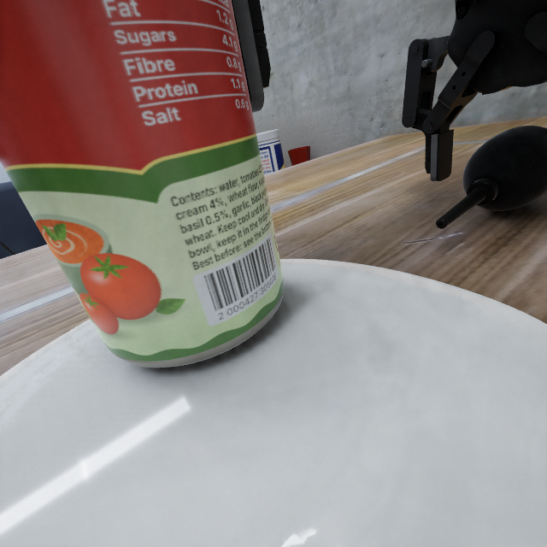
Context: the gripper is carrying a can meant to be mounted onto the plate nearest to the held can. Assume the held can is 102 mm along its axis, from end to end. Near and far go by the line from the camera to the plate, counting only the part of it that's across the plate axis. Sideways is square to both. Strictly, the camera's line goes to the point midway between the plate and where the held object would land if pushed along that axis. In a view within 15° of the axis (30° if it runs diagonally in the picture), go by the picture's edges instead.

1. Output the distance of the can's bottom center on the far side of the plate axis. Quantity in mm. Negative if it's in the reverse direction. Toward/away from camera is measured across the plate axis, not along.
22.4
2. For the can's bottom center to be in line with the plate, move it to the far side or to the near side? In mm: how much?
22.4 mm to the near side
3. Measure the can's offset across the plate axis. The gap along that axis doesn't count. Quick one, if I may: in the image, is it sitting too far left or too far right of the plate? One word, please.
right
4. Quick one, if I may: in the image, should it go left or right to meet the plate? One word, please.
left
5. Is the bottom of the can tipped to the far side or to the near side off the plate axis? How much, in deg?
2° to the far side
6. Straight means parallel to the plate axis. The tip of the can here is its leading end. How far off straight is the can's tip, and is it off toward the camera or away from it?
2°, away from the camera
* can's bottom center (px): (200, 307)
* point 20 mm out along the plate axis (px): (162, 308)
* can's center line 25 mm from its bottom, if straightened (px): (178, 247)
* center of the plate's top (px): (185, 361)
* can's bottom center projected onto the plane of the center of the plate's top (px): (203, 315)
